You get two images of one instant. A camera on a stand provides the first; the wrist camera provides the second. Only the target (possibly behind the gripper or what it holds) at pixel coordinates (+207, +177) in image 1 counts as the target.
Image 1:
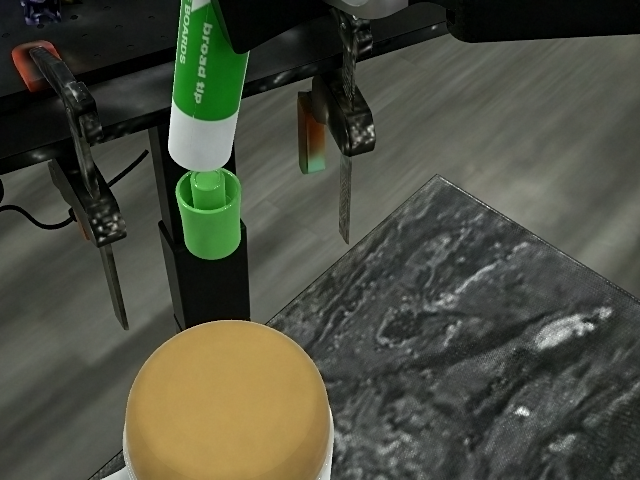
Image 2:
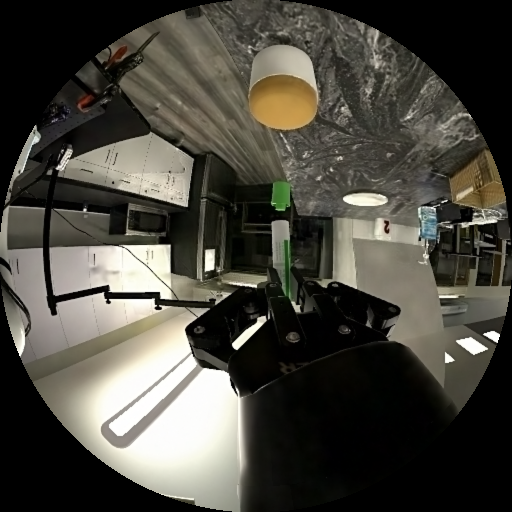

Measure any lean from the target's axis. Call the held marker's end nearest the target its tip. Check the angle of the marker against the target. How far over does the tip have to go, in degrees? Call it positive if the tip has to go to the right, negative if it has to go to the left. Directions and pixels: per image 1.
+9°
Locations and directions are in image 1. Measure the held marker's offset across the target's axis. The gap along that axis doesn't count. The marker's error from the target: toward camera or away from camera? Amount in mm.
Toward camera, 1.2 mm.
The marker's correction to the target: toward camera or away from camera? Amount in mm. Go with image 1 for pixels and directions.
Away from camera, 1.2 mm.
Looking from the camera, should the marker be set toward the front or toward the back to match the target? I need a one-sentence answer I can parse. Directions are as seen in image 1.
It should be set toward the back.
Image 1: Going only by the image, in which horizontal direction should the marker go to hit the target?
Rightward
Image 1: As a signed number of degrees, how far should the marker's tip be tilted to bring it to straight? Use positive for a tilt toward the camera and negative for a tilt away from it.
+2°
